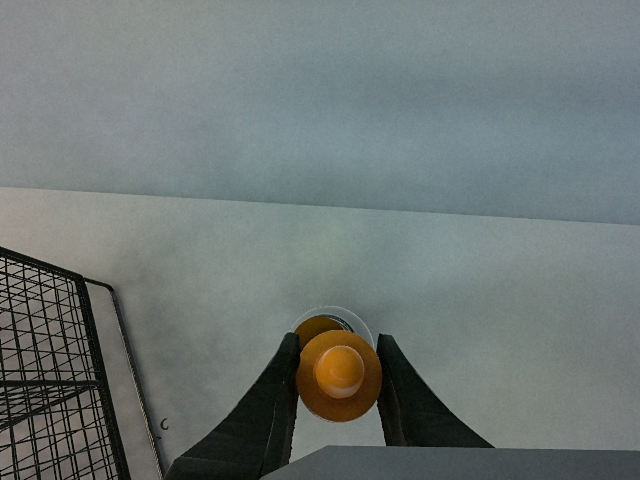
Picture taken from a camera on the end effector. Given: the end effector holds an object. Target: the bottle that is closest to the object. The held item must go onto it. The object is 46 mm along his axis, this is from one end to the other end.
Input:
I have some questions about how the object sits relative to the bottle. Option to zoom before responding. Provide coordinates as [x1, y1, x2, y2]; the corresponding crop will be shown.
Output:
[260, 250, 490, 480]
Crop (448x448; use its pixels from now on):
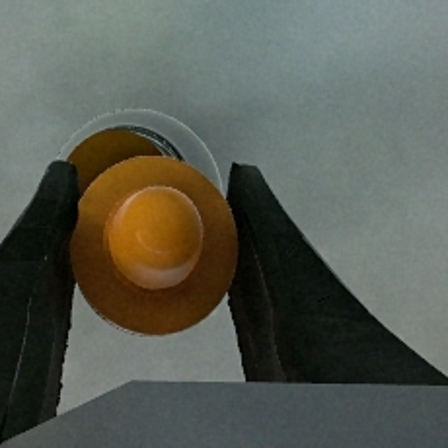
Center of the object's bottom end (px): (149, 248)
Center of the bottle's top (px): (115, 188)
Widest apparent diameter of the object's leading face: 169 px
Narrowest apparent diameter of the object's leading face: 157 px
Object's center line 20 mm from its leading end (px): (155, 241)
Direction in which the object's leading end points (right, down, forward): [0.00, 0.42, 0.91]

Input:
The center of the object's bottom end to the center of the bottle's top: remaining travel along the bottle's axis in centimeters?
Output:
Unclear from nearly end-on: probably 0.60 to 2.20 cm. A look from the side would settle it.
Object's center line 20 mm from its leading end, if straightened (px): (145, 252)

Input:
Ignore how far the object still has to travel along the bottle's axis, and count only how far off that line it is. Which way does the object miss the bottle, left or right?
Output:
right

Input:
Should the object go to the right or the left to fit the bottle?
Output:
It should go to the left.

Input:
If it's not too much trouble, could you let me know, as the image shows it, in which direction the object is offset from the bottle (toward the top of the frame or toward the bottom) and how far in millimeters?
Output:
Toward the bottom of the frame, 11.9 mm

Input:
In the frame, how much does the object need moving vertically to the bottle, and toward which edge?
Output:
11.9 mm, toward the top edge

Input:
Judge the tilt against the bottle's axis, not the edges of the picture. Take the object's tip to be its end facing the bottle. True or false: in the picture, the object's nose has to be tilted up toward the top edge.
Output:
True

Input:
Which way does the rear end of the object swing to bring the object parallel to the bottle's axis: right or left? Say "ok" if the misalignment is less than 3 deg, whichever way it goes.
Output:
Left
